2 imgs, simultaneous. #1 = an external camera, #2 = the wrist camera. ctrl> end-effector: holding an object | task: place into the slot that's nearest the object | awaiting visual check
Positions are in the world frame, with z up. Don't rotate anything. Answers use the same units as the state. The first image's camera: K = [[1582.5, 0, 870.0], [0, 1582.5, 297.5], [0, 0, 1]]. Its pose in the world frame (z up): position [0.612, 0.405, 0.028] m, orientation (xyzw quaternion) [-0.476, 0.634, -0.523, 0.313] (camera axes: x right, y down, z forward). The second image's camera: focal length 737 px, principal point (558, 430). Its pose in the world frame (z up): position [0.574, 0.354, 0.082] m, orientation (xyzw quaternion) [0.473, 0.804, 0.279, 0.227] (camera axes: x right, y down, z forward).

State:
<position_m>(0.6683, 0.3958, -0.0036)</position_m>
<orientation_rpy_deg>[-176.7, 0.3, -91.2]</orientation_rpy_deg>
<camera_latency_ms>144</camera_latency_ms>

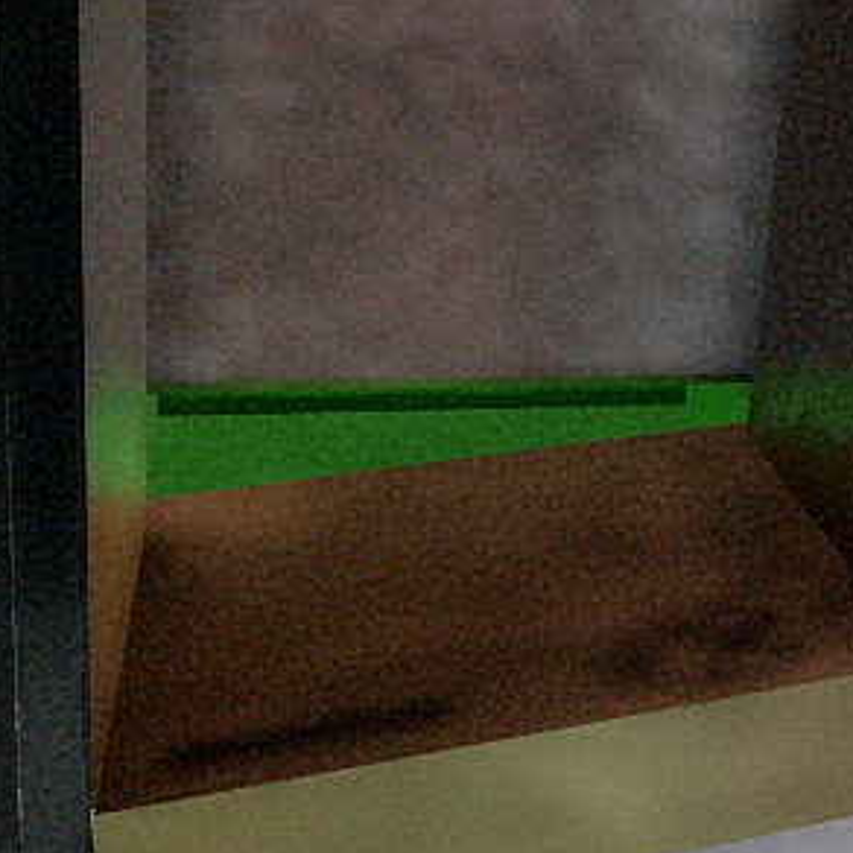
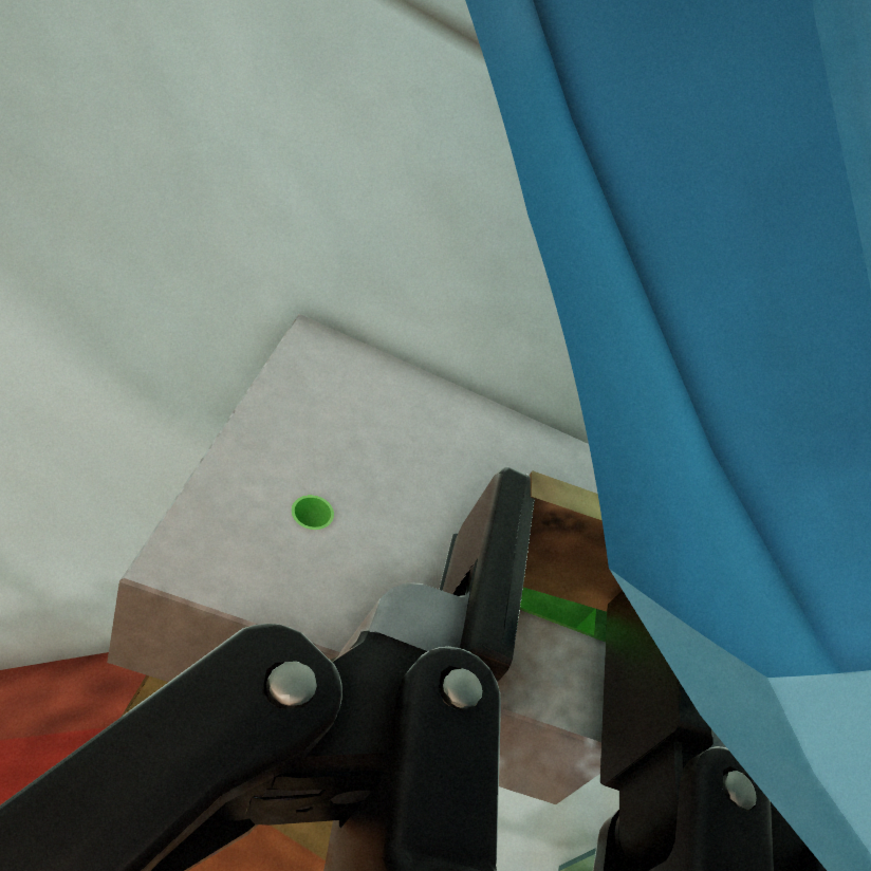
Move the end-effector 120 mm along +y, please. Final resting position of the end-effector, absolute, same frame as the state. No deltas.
(0.6683, 0.5158, -0.0036)
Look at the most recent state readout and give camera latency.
144 ms
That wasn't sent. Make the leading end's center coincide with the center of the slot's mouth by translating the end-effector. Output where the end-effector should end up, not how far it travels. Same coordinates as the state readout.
(0.6721, 0.3952, -0.0020)
